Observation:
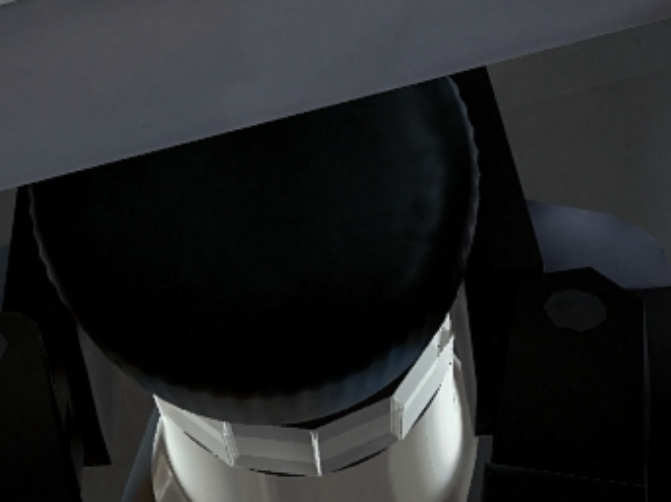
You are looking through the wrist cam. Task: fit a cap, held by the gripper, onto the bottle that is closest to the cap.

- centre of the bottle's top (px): [286, 274]
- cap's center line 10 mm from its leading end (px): [252, 183]
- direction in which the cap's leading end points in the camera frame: [0.15, 0.39, 0.91]
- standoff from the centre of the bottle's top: 9.4 mm
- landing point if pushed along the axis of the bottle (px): [265, 252]
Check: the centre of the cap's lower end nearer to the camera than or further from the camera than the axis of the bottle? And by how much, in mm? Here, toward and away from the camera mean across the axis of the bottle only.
2.8 mm further
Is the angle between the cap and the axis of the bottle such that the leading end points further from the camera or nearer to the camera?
further
